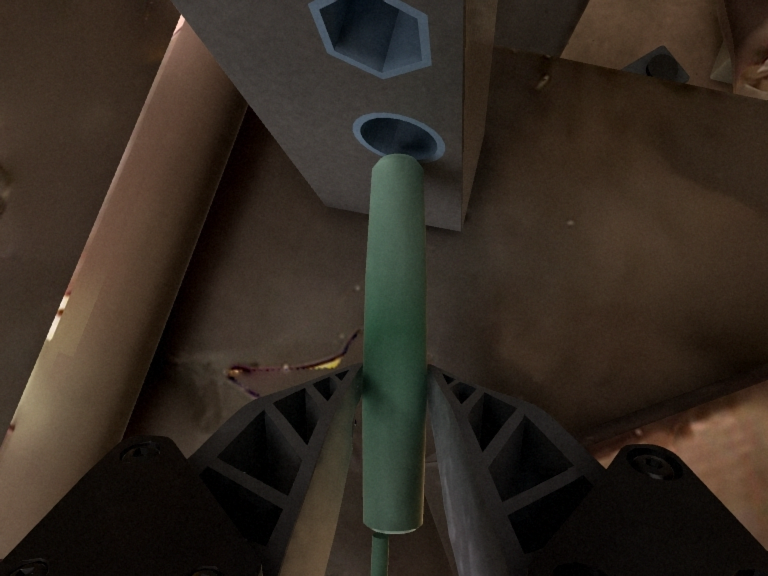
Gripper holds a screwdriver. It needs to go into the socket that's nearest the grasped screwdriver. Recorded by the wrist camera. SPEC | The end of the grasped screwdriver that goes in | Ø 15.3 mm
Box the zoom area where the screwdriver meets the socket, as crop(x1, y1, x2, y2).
crop(200, 60, 530, 390)
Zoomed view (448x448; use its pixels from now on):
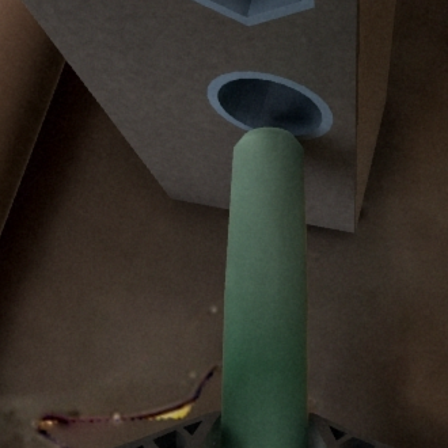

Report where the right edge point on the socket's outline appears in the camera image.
(321, 123)

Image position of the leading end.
(268, 134)

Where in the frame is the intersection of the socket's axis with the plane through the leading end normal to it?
(268, 113)

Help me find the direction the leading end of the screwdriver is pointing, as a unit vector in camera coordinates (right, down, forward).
[0.02, -0.98, 0.18]

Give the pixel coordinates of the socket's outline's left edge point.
(217, 94)

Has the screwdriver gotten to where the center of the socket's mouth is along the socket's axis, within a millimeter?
Yes

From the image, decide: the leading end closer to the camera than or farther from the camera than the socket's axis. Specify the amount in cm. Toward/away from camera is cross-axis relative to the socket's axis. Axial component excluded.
Farther, 0.9 cm

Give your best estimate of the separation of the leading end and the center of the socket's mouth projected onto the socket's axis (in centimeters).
0.1 cm

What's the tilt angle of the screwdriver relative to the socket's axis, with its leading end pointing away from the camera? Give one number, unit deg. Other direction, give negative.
2

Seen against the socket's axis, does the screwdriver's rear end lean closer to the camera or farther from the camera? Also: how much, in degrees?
Closer, 2 degrees

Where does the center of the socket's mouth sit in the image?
(269, 109)
